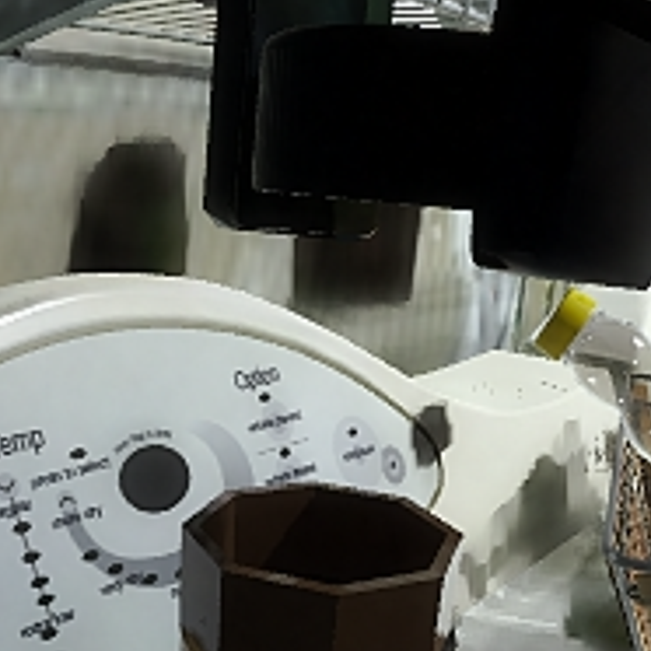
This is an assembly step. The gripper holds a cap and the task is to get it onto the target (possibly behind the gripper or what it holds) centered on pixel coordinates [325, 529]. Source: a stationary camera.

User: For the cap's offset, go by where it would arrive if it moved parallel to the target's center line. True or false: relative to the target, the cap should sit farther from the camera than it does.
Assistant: False
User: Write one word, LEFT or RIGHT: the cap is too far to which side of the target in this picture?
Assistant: RIGHT
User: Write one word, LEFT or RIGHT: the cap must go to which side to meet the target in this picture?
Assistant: LEFT
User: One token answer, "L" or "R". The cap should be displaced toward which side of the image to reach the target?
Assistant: L
